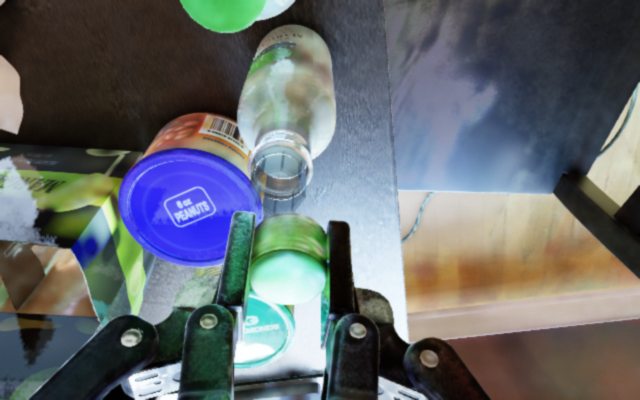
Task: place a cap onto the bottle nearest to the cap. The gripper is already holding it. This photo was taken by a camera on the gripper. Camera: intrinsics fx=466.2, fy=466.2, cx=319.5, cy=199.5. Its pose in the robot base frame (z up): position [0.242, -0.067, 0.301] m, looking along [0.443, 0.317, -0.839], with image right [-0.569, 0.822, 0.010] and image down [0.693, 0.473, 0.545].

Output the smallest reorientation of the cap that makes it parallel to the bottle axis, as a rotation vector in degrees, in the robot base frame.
[2, -3, 0]
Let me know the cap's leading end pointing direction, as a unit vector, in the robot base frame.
[-0.06, -0.04, -1.00]
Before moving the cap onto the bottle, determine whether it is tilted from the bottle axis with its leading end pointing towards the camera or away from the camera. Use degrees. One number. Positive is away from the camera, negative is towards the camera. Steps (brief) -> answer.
Leading end at [289, 241]
10 mm back along its center line: [288, 261]
If it were straight, that would be at [288, 260]
The difference has a component of 1.7 px away from the camera
At about 2.36 px/mm, that's 1.7 / 2.36 = 0.7 mm
Its back end leans asin(0.7 / 10) = 4° that way, so its leading end points towards the camera
Answer: -4
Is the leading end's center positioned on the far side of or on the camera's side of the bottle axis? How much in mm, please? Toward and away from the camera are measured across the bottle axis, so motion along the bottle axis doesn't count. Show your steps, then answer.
Leading end at [289, 241], bottle at [277, 192]
Gap along the axis ≈ 15.8 mm
Pushed straight on, it lands at [291, 214]
Its miss has a component of 20.5 px away from the camera
Scale that way ≈ 2.28 px/mm
Offset = 20.5 / 2.28 = 9.0 mm
Answer: far side, 9.0 mm
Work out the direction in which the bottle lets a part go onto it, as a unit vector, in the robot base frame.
[0.00, 0.00, -1.00]
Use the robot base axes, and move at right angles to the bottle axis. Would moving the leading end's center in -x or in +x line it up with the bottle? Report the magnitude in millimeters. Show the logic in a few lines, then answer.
Move right ≈ -5.9 mm, along [-0.47, 0.88, 0.00]
Move away from the camera ≈ -9.0 mm, along [0.88, 0.47, 0.00]
x: -5.9 × -0.47 + -9.0 × 0.88 = -5.1 mm
Answer: -x, 5.1 mm
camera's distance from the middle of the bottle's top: 16.8 cm
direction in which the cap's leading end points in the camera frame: [-0.01, -0.60, 0.80]
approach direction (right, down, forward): [-0.01, -0.54, 0.84]
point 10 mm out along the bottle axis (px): [275, 208]
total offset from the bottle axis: 10.7 mm
